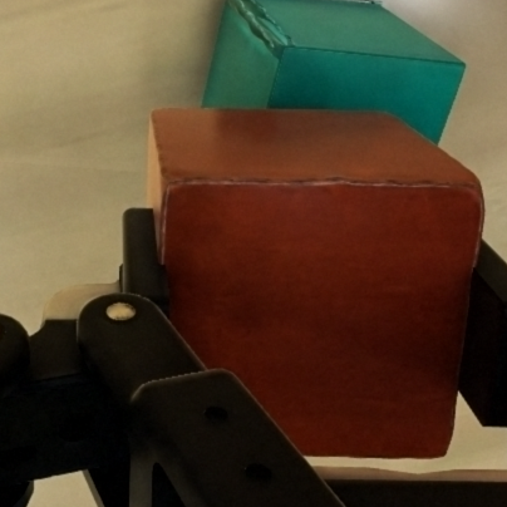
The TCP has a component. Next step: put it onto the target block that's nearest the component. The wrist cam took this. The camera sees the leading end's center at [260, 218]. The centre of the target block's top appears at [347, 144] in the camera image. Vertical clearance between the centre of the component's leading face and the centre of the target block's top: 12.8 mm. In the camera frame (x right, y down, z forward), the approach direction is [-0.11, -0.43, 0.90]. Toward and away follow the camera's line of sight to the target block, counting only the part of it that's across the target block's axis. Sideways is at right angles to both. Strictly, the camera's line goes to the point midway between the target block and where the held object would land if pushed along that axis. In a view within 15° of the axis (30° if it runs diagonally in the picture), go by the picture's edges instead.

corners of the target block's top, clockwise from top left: [278, 43], [470, 62], [408, 232], [232, 220]
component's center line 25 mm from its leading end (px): [283, 264]
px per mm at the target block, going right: 4.5
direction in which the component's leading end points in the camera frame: [0.04, -0.26, 0.96]
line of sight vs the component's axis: 23 degrees
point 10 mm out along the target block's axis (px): [366, 163]
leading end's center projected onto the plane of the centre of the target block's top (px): [243, 189]

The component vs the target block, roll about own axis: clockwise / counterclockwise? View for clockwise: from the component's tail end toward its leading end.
counterclockwise

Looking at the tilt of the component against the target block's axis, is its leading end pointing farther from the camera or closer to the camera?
farther

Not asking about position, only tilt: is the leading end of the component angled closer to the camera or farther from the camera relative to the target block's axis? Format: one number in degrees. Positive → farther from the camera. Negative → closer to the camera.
14

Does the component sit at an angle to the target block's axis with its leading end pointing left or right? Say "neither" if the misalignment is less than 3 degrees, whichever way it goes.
neither
